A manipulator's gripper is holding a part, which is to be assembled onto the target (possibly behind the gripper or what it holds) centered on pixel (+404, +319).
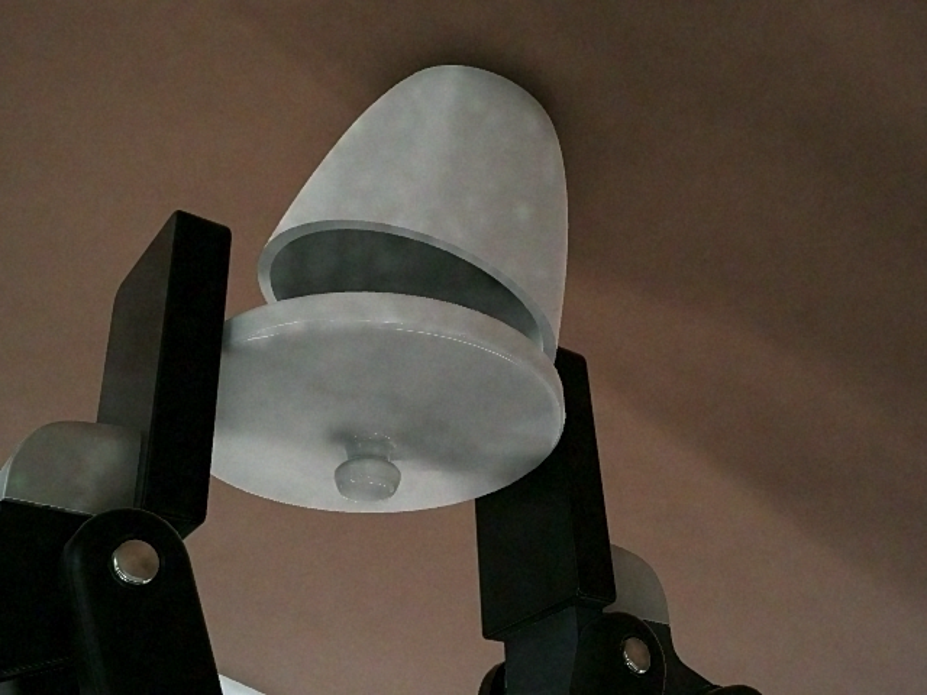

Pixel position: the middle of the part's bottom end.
x=369, y=402

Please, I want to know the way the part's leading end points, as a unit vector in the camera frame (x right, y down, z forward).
[-0.02, -0.84, 0.54]

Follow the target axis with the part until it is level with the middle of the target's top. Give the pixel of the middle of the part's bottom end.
x=400, y=317

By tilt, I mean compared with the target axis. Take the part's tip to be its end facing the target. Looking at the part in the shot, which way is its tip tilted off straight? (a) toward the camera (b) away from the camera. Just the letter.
b

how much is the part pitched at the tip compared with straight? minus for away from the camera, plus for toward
-6°

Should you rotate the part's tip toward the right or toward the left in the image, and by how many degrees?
Toward the right, 16°

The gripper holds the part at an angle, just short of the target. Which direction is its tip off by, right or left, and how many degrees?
Left, 16 degrees
